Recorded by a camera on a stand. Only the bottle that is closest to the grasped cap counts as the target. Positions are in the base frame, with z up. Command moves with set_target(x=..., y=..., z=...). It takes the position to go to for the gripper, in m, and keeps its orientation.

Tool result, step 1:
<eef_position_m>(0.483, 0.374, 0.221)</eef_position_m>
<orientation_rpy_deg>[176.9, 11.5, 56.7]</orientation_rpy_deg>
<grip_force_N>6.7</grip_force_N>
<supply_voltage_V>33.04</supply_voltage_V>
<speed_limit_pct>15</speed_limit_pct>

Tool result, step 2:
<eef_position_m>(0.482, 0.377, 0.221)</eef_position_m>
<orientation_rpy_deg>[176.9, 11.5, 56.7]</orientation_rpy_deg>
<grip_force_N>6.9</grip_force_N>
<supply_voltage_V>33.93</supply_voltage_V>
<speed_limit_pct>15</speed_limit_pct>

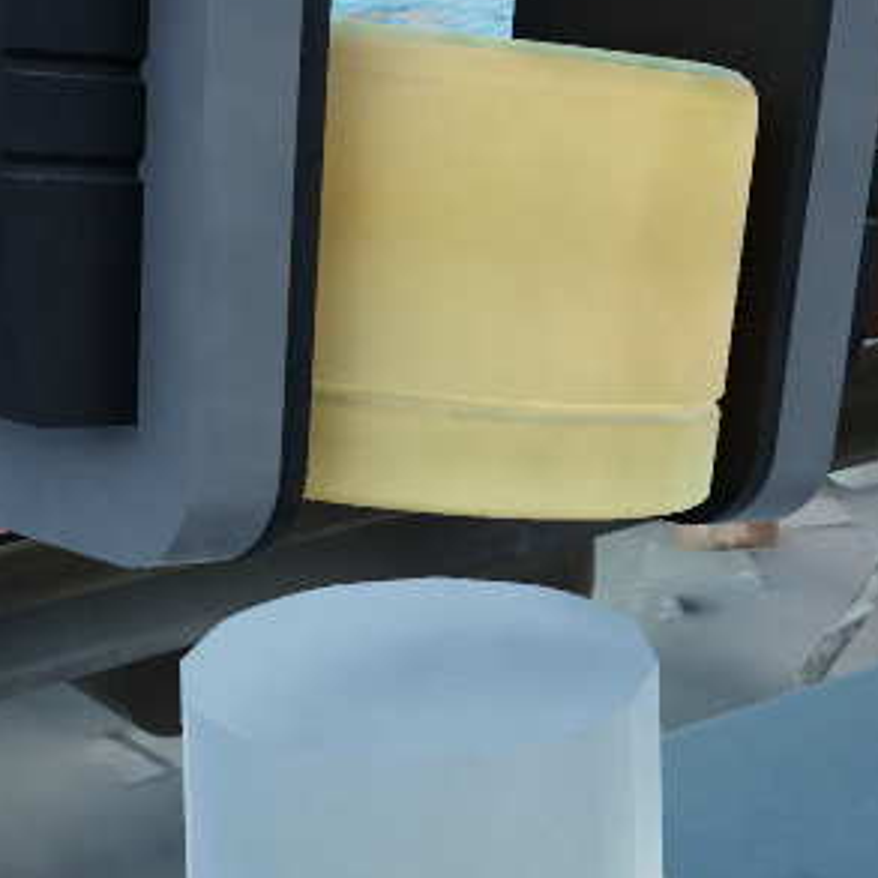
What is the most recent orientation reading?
[176.9, 11.5, 56.7]
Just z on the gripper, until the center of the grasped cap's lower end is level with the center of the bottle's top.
set_target(x=0.482, y=0.377, z=0.209)
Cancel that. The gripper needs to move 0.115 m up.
set_target(x=0.482, y=0.377, z=0.336)
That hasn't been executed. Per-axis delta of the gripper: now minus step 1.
(-0.001, 0.003, 0.000)
